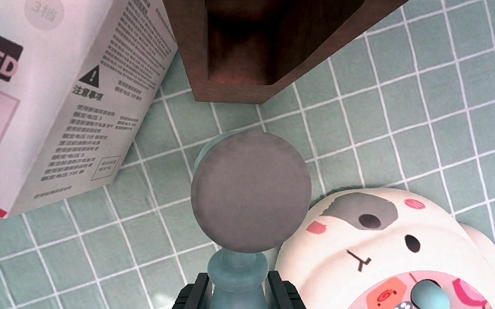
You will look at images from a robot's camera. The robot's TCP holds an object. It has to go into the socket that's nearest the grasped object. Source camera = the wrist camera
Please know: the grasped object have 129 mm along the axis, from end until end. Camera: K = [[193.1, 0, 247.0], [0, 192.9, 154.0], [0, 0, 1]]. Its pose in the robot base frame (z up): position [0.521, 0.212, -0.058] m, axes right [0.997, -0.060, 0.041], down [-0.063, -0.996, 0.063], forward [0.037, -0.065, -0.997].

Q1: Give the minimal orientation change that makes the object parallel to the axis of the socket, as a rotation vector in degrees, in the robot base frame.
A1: [-1, 0, 0]
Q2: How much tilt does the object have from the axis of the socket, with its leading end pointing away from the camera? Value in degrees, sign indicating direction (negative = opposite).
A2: -1
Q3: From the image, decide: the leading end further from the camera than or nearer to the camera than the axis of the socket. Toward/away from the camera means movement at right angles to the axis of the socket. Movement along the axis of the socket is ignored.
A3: further
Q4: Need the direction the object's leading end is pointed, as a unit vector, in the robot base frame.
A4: [0.06, 1.00, 0.01]
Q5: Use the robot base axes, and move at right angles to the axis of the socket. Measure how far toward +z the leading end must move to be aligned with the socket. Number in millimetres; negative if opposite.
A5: +5.2
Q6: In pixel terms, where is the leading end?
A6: (237, 130)
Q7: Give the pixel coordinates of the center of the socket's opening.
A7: (255, 56)
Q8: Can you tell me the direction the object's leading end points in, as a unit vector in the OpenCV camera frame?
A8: [0.01, -1.00, -0.08]
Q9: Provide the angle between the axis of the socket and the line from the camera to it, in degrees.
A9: 67°
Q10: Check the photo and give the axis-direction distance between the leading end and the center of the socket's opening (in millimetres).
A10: 29.7 mm
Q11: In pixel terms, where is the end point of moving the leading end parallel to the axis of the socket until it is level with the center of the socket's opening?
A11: (238, 61)
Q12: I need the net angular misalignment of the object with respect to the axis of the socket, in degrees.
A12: 1°
